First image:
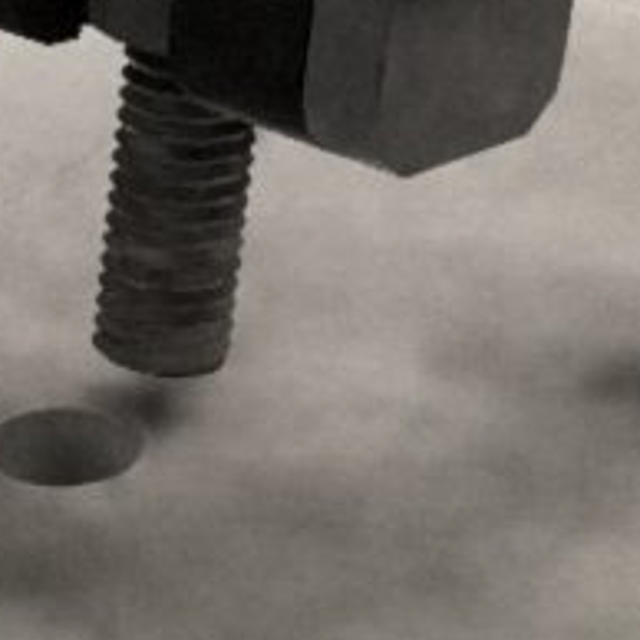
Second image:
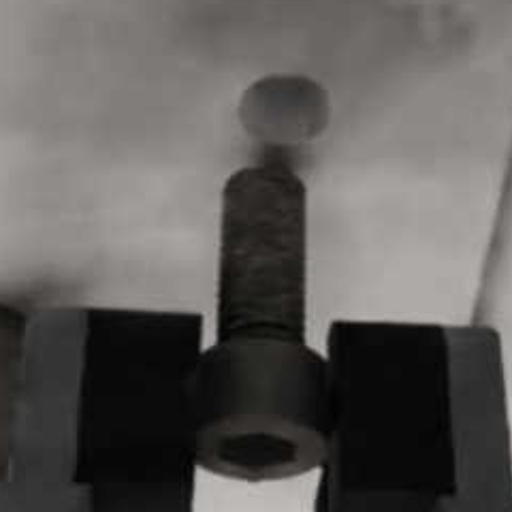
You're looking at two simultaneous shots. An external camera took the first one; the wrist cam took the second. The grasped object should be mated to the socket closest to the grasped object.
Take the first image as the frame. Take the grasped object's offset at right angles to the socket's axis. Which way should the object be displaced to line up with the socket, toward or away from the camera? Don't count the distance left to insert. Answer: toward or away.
toward
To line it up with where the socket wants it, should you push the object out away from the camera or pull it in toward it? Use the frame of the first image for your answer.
Pull in
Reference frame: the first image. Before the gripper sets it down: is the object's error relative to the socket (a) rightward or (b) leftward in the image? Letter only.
a
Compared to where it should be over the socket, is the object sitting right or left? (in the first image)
right
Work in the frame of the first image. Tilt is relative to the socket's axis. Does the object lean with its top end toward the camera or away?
away
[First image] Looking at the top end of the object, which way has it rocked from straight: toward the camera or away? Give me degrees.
Away from the camera, 8°
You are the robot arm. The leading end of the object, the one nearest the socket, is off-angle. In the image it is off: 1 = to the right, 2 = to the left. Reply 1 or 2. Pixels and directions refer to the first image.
2
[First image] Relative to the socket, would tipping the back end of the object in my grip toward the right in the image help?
No
